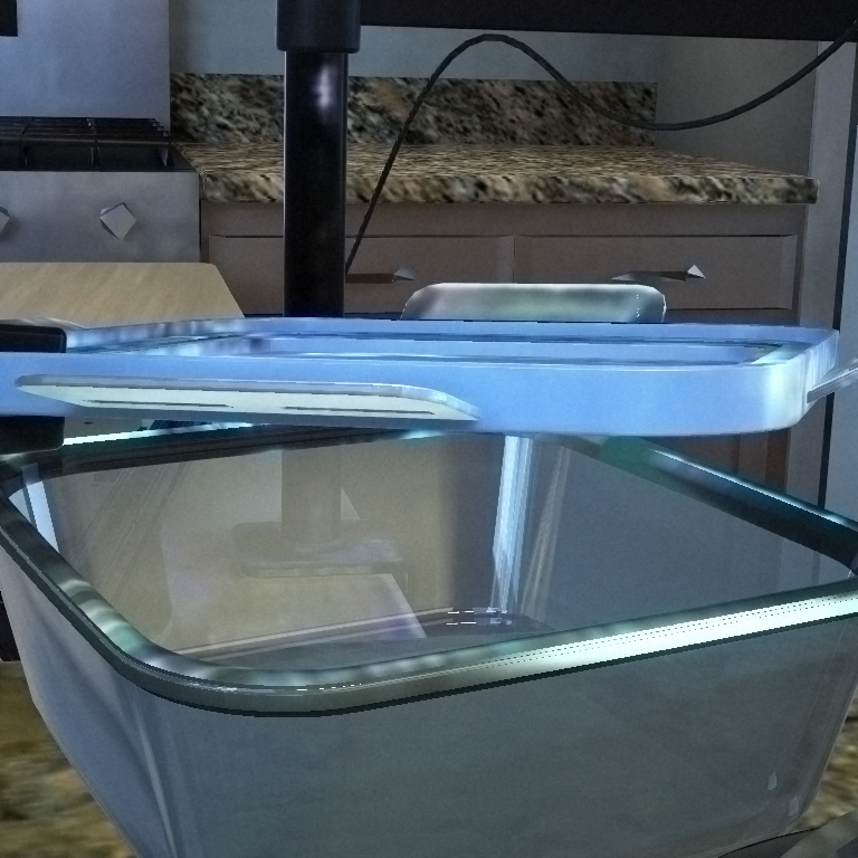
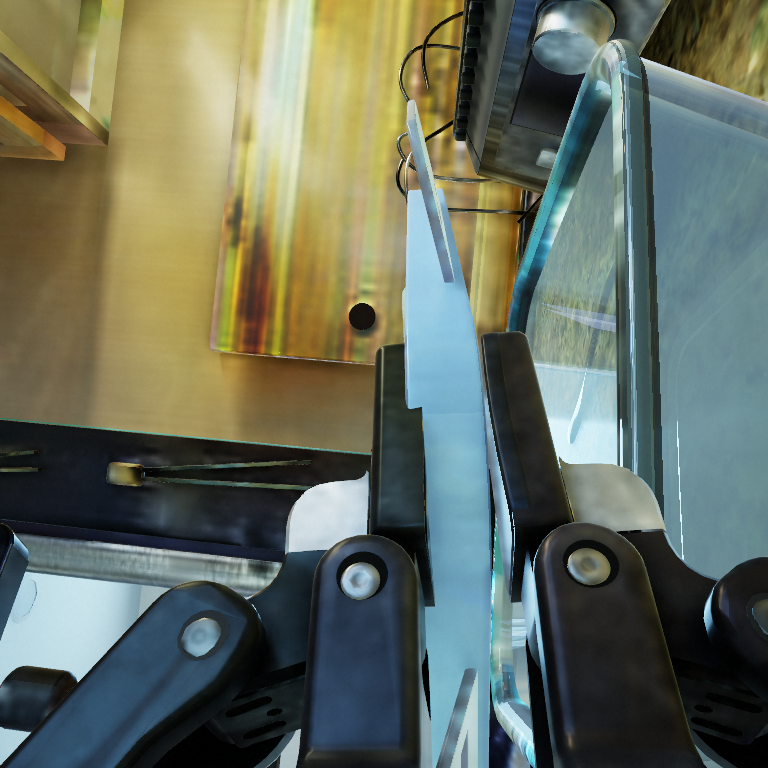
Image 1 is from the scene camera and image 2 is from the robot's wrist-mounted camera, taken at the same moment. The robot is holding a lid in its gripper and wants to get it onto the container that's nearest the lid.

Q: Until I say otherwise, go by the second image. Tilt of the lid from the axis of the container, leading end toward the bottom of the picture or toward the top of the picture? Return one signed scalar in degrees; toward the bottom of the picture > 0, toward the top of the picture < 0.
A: -7.4

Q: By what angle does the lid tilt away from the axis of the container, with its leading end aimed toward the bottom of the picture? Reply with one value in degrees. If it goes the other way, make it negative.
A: -7.4

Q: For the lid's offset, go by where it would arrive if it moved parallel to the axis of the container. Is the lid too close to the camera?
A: No.

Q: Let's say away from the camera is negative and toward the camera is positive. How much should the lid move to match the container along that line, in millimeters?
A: +9.4 mm
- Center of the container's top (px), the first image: [408, 500]
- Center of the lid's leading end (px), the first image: [423, 387]
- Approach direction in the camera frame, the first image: [-0.02, 0.97, 0.23]
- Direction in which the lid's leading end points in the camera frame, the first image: [0.00, 0.99, 0.11]
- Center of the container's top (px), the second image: [533, 438]
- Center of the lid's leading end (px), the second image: [458, 508]
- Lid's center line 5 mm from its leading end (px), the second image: [441, 509]
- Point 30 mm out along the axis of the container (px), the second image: [429, 428]
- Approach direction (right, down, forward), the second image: [0.99, 0.09, -0.06]
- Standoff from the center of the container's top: 19.3 mm
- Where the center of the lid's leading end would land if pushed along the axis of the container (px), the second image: [522, 515]
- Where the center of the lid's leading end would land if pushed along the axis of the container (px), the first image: [421, 470]
